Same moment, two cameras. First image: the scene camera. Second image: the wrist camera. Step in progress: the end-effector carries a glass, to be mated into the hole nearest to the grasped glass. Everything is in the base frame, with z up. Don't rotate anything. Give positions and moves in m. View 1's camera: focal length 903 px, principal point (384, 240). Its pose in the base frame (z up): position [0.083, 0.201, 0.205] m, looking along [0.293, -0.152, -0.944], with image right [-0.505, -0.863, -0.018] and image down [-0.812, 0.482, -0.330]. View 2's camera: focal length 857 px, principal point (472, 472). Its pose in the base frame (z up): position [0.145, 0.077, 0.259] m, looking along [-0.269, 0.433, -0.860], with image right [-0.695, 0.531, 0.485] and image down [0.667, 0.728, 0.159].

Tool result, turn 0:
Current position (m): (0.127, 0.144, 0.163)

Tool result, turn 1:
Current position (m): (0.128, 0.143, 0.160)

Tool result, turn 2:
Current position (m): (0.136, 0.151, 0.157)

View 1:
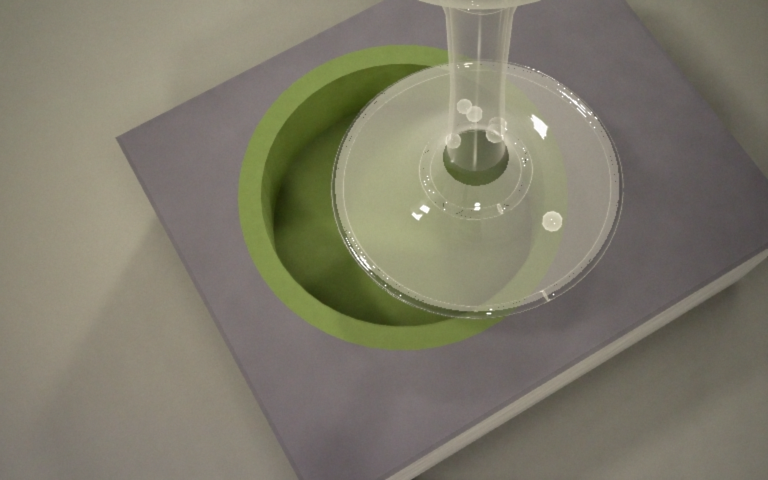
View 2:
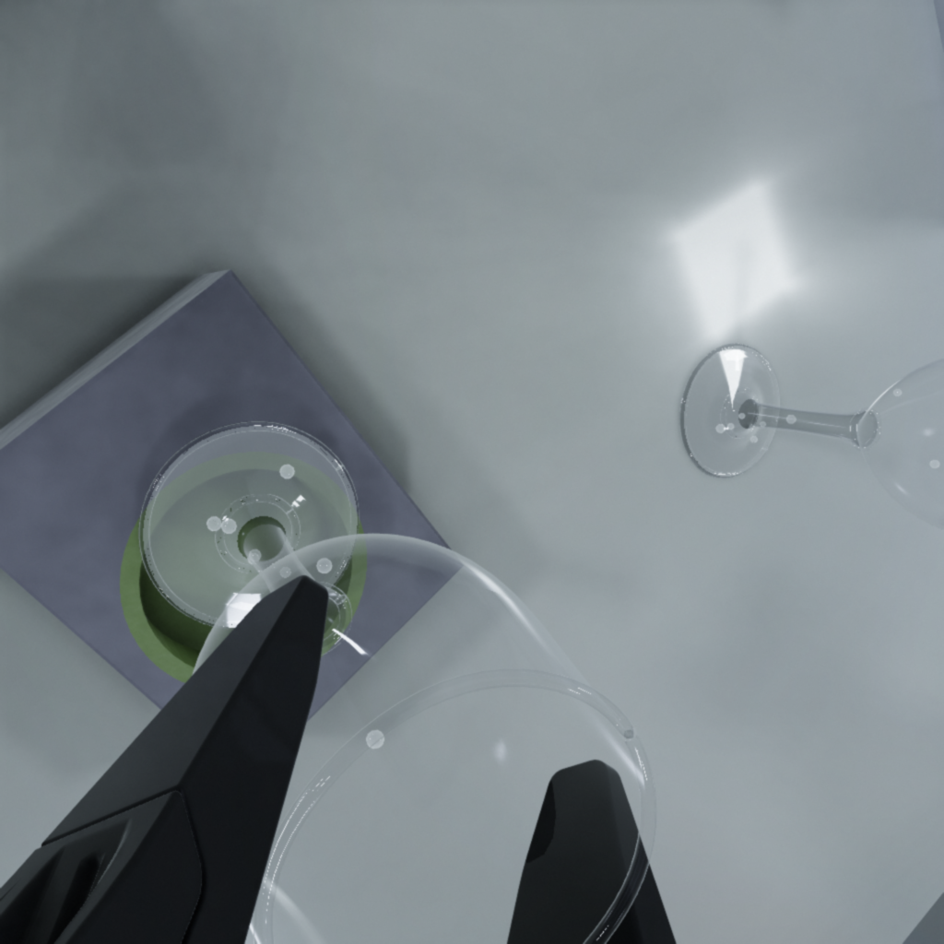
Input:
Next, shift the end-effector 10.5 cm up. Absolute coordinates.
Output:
(0.136, 0.151, 0.262)
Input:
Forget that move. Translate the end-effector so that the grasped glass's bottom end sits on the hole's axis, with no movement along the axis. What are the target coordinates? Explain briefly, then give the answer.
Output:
Now at (0.136, 0.151, 0.157)
Move by (0.008, 0.012, 0.000)
x: 0.136 + 0.008 = 0.144
y: 0.151 + 0.012 = 0.163
z: 0.157 + 0.000 = 0.157
Final answer: (0.144, 0.163, 0.157)
